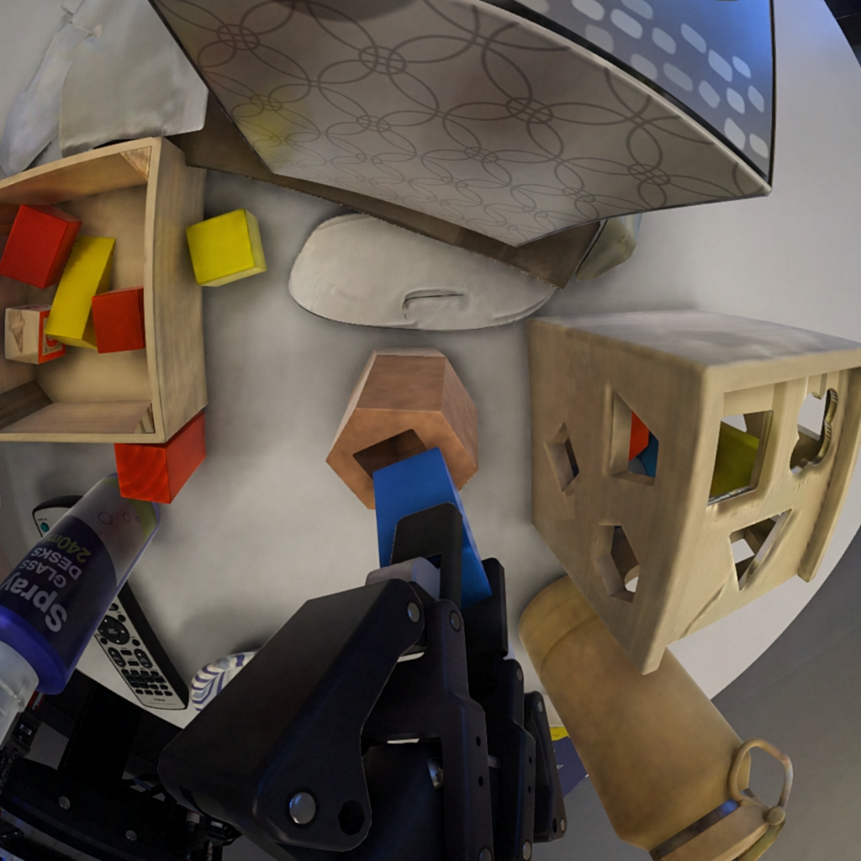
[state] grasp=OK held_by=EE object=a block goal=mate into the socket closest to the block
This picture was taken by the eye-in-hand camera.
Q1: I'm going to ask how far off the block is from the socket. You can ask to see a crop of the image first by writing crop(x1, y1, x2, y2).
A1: crop(290, 410, 510, 630)
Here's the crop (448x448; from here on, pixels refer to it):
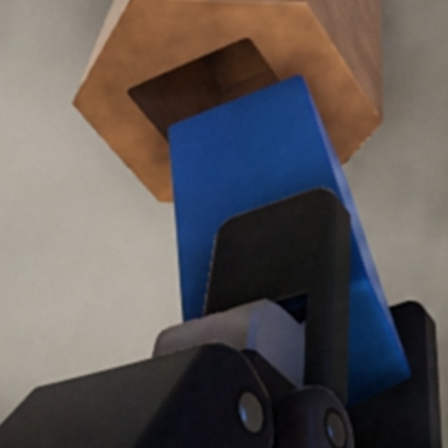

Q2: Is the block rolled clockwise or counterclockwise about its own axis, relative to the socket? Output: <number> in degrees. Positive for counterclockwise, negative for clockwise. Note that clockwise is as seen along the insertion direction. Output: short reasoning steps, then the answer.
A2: Across its leading end, its midline runs from [194, 175] to [324, 125]
Matched to the socket, that would run from [199, 183] to [319, 116]
So it's rolled about 10° clockwise
So: -10

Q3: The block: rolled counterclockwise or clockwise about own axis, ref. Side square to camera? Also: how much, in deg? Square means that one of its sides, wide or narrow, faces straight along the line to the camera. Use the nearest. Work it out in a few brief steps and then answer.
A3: Across its leading end, its midline runs from [194, 175] to [324, 125]
Square to the camera, that would run from [189, 164] to [327, 137]
So it's rolled about 12° counterclockwise
So: 12 degrees counterclockwise

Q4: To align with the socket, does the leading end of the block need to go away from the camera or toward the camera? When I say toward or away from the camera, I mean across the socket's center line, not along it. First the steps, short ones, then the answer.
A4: Leading end at [258, 151], socket at [223, 115]
Gap along the axis ≈ 4.4 mm
Pushed straight in, it lands at [260, 137]
Its miss has a component of 15.4 px away from the camera
Scale that way ≈ 3.43 px/mm
Offset = 15.4 / 3.43 = 4.5 mm
So: toward

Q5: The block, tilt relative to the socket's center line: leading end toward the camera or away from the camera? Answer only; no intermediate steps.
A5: away

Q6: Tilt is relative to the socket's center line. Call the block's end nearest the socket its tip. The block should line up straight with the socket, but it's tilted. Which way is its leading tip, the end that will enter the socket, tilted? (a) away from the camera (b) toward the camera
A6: a

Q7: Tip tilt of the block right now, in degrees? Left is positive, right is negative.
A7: +11°

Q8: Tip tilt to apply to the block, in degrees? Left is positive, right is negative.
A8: -11°

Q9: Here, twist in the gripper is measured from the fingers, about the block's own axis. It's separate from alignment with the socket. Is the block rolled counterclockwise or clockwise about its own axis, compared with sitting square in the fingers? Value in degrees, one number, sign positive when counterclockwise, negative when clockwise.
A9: -10
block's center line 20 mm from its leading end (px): [270, 211]
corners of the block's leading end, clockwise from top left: [165, 124], [301, 71], [345, 175], [220, 222]
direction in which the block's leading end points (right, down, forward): [-0.14, -0.49, 0.86]
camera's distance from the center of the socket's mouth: 18.6 cm
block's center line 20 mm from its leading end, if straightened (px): [248, 221]
